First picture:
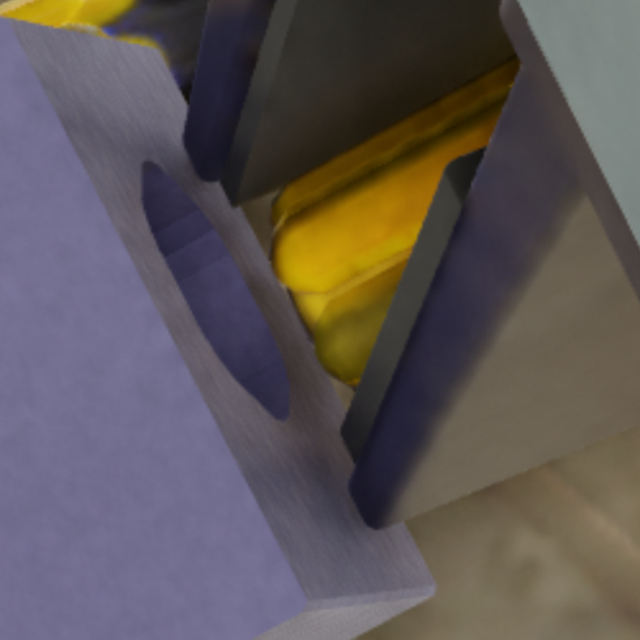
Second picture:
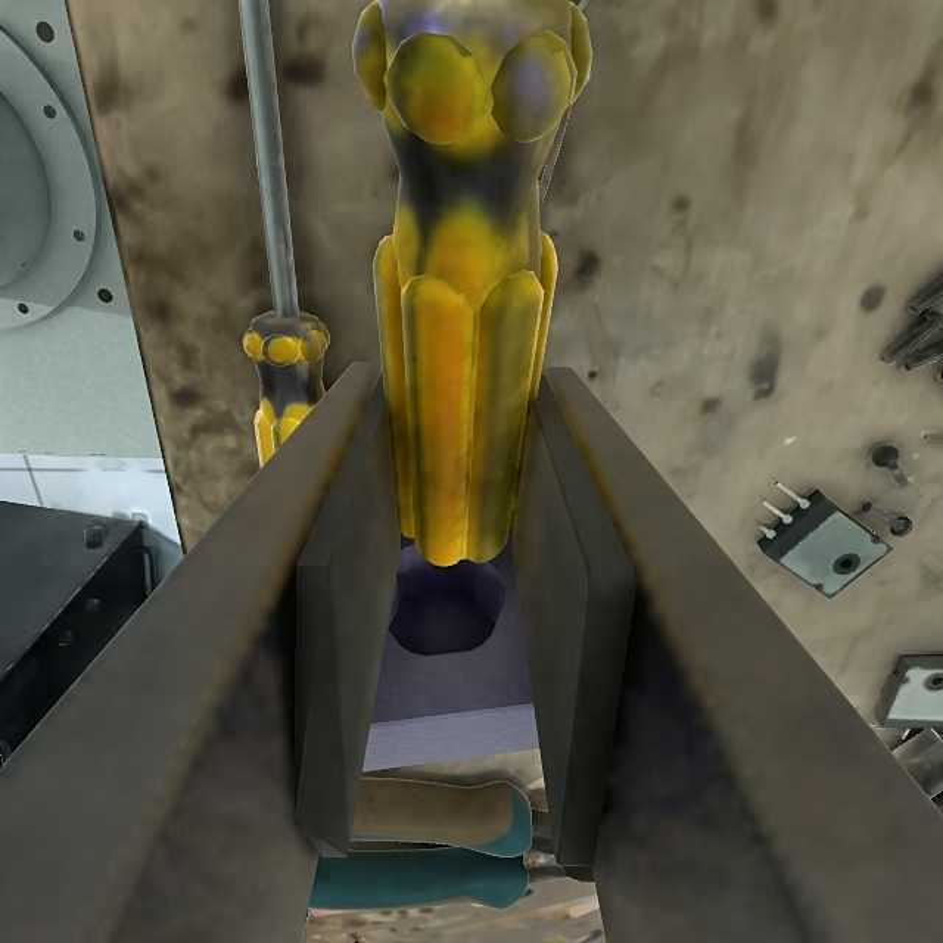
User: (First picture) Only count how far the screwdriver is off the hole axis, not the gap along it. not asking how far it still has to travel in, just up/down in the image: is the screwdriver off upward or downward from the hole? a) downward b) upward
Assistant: a

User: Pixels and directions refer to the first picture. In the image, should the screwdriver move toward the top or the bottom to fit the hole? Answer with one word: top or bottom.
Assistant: top

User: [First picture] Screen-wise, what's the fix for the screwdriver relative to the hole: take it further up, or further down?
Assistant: Take it further up on the screen.

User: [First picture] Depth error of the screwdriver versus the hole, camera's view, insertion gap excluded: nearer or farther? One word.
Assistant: farther

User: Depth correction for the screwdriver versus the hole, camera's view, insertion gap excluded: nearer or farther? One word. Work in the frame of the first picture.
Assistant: nearer
